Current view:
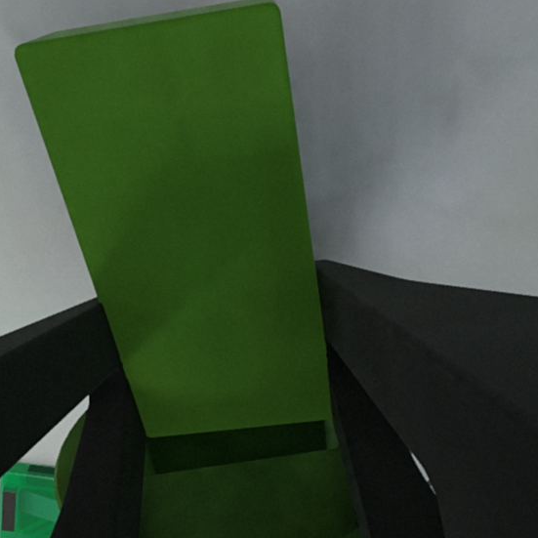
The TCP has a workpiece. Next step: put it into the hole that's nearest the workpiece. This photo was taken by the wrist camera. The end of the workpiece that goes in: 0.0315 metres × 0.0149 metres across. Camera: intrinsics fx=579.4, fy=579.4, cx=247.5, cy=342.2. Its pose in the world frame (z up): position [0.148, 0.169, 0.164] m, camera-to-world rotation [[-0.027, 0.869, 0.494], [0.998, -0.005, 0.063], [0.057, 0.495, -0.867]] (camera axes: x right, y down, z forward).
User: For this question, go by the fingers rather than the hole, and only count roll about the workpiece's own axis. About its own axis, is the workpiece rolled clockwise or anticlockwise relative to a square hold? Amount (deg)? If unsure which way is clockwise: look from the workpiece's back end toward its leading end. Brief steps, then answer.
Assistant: Across its leading end, its midline runs from [151, 410] to [330, 391]
Square in the fingers, that would run from [151, 411] to [329, 390]
So it's rolled about 1° clockwise
Answer: 1° clockwise

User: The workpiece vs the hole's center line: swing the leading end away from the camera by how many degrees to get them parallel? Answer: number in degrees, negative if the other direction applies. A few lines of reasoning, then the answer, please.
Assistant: If it were straight, the workpiece would be seen about 55° from end-on
It's seen about 51° from end-on
Its back end leans 55 - 51 = 4° nearer to the camera, so its leading end points further from the camera
Answer: -4

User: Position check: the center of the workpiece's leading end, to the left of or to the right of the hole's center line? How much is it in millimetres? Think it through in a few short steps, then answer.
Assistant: Leading end at [239, 401], hole at [229, 426]
Gap along the axis ≈ 8.6 mm
Pushed straight in, it lands at [246, 440]
Its miss has a component of 14.2 px to the right
Scale that way ≈ 5.51 px/mm
Offset = 14.2 / 5.51 = 2.6 mm
Answer: 2.6 mm right

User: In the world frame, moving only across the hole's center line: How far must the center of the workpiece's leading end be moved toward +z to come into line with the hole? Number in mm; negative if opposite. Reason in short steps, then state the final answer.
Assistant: Move to the right ≈ -2.6 mm, along [-0.16, 0.98, -0.07]
Move further from the camera ≈ 4.9 mm, along [0.01, -0.07, -1.00]
z: -2.6 × -0.07 + 4.9 × -1.0 = -4.7 mm
Answer: -4.7

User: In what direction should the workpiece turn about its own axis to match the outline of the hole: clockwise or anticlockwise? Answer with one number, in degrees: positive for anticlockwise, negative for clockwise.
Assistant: 3

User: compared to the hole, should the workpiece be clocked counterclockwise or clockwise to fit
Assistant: counterclockwise

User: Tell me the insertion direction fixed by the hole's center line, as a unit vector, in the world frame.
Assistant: [0.99, 0.17, 0.00]

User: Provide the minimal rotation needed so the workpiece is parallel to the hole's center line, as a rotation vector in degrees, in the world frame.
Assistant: [1, -3, 0]

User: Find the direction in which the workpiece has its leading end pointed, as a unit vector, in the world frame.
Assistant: [0.99, 0.16, -0.06]

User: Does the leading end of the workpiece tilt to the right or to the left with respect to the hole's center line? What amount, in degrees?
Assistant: 0°

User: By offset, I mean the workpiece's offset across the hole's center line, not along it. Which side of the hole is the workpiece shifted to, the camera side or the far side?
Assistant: The camera side, 4.9 mm.

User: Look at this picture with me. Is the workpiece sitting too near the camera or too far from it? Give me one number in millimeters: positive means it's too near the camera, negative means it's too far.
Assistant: +4.9 mm
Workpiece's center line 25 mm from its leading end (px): [216, 270]
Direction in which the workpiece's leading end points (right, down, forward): [0.13, 0.83, 0.55]
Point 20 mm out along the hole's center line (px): [211, 332]
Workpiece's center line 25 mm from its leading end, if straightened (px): [215, 266]
